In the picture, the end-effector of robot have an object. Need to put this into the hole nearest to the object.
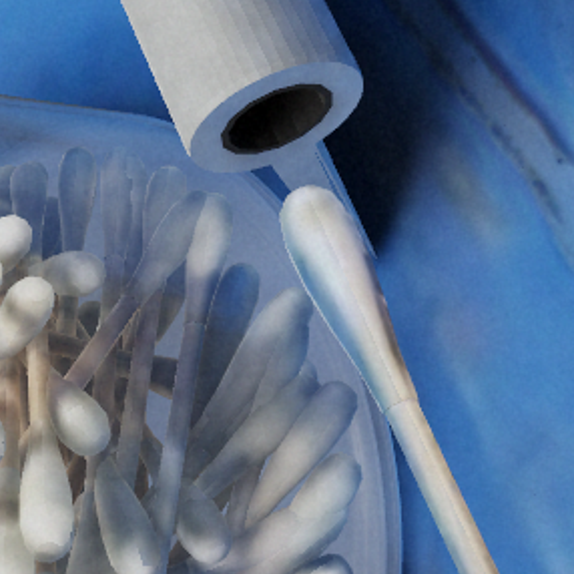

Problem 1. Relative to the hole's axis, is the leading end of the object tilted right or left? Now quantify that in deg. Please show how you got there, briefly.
Leading end at [299, 191]
20 mm back along its center line: [438, 486]
If it were straight, that would be at [438, 486]
The difference has a component of 0.4 px left
At about 17.7 px/mm, that's 0.4 / 17.7 = 0.0 mm
Its tail end leans asin(0.0 / 20) = 0° that way
=> 0°
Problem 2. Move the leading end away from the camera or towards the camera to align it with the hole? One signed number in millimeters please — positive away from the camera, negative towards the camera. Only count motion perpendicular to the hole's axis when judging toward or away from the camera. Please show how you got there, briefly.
Leading end at [299, 191], hole at [277, 120]
Gap along the axis ≈ 7.5 mm
Pushed straight in, it lands at [254, 96]
Its miss has a component of 31.2 px towards the camera
Scale that way ≈ 6.79 px/mm
Offset = 31.2 / 6.79 = 4.6 mm
=> 4.6
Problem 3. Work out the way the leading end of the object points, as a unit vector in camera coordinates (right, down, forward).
[-0.37, -0.83, 0.41]
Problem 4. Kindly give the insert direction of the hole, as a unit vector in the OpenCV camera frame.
[-0.37, -0.83, 0.40]
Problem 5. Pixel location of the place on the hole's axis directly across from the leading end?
[321, 211]
